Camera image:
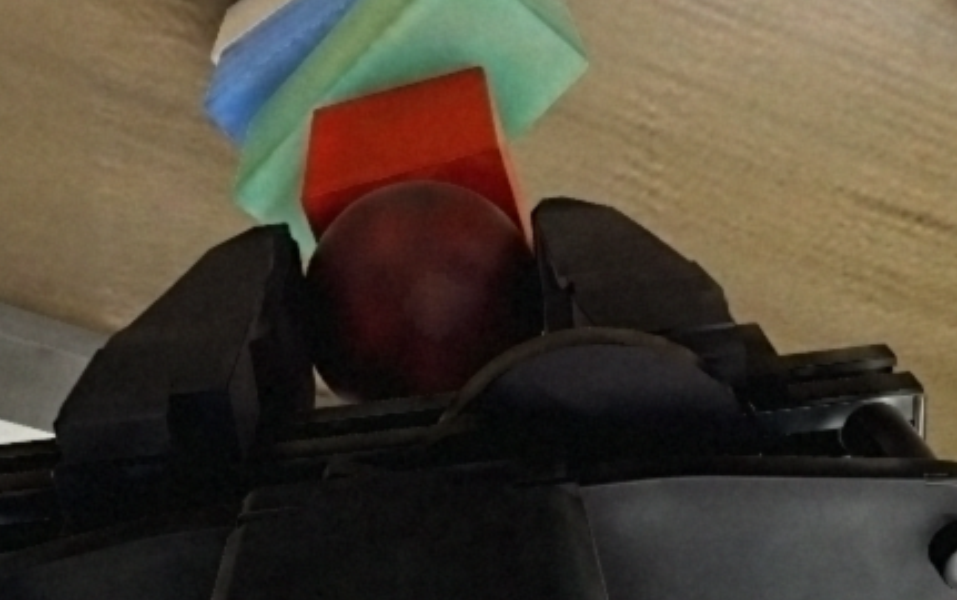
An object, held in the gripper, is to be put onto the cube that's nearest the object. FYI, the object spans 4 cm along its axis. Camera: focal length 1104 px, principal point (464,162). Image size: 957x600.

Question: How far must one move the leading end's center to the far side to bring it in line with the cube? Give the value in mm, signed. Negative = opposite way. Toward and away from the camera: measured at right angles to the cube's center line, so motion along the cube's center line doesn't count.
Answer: 0
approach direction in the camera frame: [-0.06, -0.47, 0.88]
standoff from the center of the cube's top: 2 mm
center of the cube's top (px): (424,256)
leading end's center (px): (420,262)
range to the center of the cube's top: 15.7 cm
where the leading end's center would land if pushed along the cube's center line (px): (420,256)
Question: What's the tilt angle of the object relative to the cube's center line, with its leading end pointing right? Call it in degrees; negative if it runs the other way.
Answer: -0.5
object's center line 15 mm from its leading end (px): (424,334)
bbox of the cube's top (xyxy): [291, 142, 548, 360]
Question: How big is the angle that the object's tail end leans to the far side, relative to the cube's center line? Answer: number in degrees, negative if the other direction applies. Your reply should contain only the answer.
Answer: 5.1
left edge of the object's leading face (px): (316,268)
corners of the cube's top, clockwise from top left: (291,201), (496,142), (548,308), (359,360)
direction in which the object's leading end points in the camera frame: [-0.07, -0.55, 0.83]
